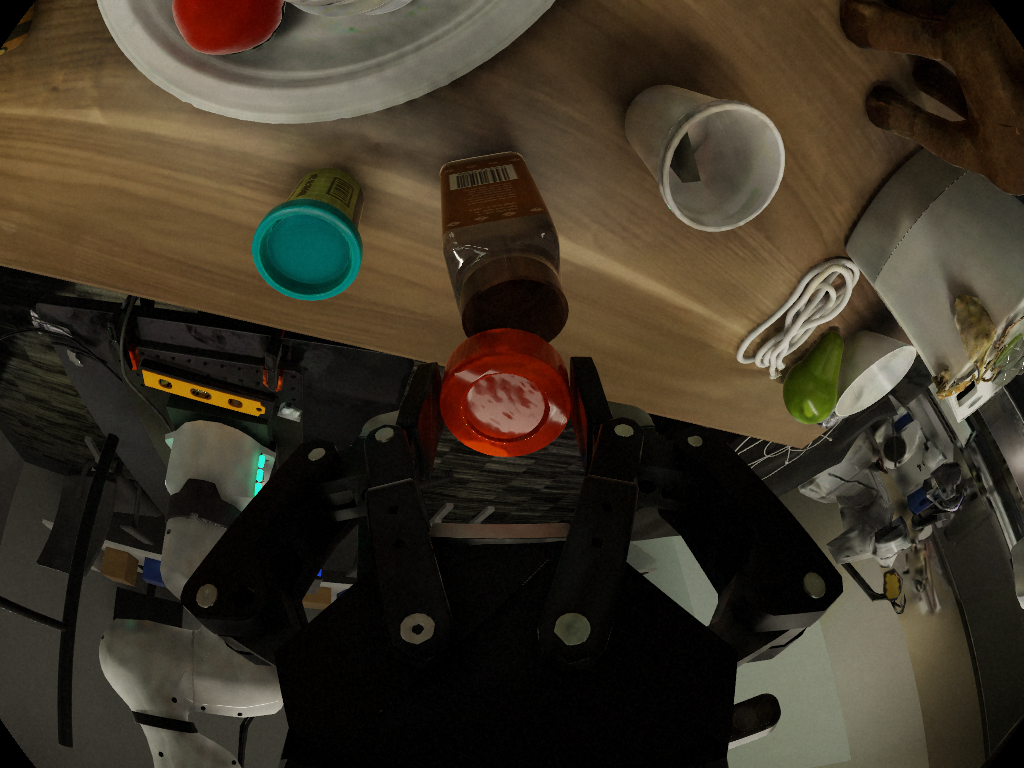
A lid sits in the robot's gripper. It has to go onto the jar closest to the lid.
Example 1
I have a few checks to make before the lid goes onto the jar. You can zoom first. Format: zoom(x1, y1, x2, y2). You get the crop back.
zoom(390, 180, 680, 470)
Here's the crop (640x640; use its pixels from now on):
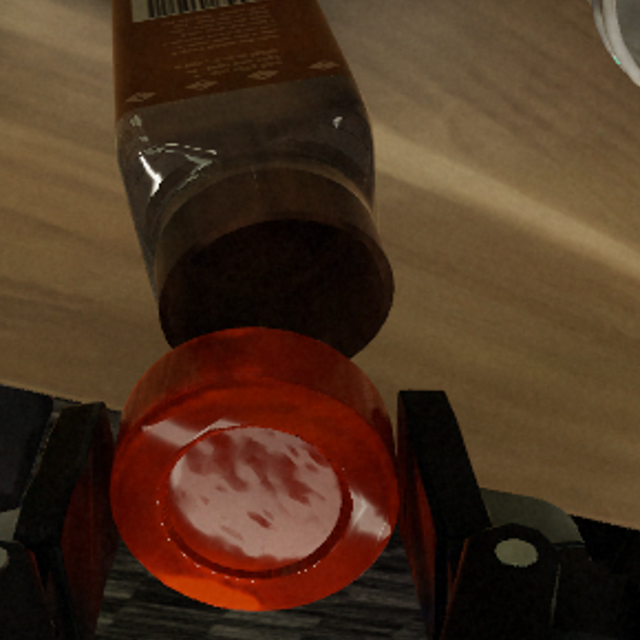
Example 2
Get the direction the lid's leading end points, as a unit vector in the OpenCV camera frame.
[0.01, -0.54, 0.84]
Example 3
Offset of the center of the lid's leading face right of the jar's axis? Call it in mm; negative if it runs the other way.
-7.9
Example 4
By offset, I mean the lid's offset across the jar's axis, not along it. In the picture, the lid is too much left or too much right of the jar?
Too much left
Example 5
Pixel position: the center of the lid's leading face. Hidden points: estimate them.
[256, 450]
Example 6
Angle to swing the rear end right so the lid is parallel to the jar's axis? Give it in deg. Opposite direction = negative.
6
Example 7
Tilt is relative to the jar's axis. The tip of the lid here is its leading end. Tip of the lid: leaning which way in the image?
Right
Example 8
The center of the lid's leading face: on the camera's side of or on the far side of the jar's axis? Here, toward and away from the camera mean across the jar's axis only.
Far side
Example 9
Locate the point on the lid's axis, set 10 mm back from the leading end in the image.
[254, 486]
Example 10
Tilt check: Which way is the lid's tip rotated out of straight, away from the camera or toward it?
The tip is rotated 20° away from the camera.
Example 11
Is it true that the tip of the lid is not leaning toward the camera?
Yes
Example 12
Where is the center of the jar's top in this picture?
[278, 305]
